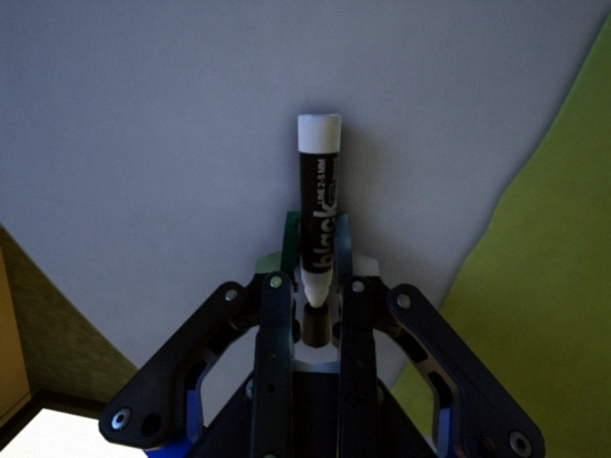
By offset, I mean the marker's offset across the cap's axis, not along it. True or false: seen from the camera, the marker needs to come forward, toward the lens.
True
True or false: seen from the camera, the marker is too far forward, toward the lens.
False
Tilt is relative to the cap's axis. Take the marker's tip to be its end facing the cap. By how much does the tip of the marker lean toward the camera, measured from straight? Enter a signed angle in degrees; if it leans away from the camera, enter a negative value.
-4°
